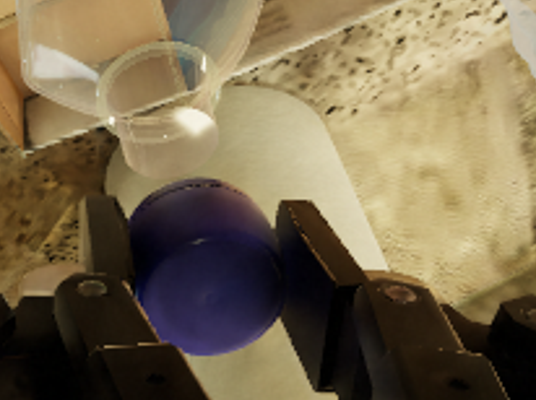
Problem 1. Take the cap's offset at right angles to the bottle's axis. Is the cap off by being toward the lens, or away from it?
Toward the lens, 3.5 mm.

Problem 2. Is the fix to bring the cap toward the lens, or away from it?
Away from the lens, 3.5 mm.

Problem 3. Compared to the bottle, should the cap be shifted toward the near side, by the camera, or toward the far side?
Toward the far side, 3.5 mm.

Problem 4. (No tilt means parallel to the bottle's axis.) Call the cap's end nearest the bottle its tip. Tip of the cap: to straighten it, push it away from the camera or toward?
Toward

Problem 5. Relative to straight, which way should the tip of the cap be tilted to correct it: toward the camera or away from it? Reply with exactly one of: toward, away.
toward
